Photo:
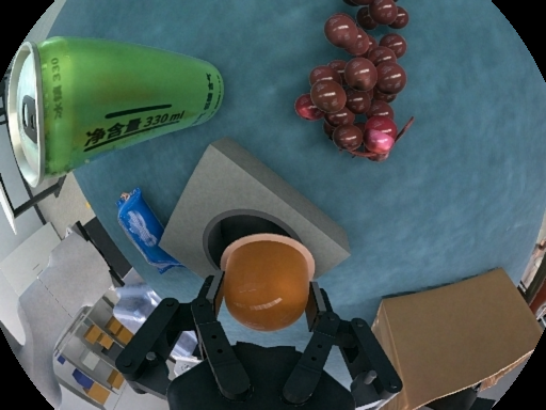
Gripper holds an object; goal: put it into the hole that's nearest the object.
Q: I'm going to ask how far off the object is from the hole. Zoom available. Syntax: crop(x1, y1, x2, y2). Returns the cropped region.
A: crop(190, 160, 420, 390)
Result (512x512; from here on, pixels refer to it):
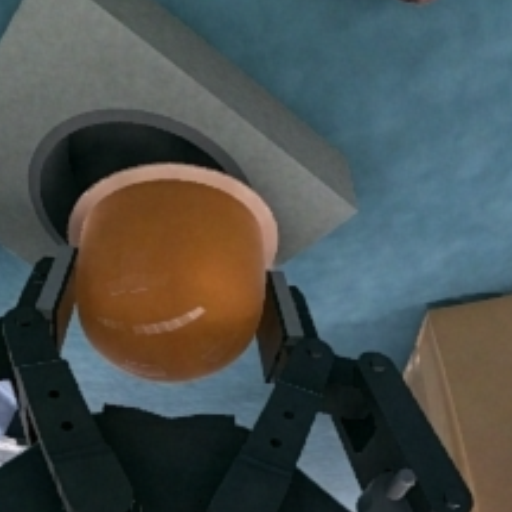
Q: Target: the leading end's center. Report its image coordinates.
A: (172, 245)
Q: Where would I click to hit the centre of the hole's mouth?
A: (137, 214)
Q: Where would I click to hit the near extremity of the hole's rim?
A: (161, 128)
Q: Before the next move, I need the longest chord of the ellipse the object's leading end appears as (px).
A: 209
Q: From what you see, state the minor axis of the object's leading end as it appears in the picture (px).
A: 141
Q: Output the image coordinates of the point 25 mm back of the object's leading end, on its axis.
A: (169, 297)
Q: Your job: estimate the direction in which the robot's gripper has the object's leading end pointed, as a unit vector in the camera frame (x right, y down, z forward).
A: [0.02, -0.49, 0.87]
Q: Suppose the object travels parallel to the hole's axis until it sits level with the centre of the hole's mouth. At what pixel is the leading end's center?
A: (177, 228)
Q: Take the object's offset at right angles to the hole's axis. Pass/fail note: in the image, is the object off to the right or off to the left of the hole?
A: Off to the right
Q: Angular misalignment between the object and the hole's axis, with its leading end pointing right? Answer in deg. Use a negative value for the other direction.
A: -9
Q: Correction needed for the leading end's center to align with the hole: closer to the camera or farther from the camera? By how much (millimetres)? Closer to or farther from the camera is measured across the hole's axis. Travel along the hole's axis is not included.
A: 0.8 mm closer
